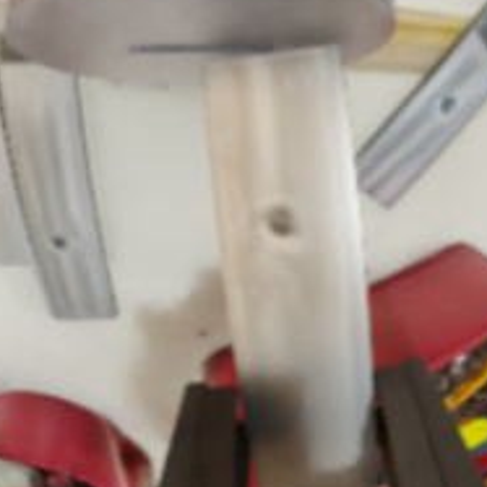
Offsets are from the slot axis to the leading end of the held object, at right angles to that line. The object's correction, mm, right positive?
-16.1 mm
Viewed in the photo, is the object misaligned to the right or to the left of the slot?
Right
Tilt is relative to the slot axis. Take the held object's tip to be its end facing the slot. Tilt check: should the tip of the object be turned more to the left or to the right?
right
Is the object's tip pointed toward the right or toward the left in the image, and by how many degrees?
Toward the left, 4°
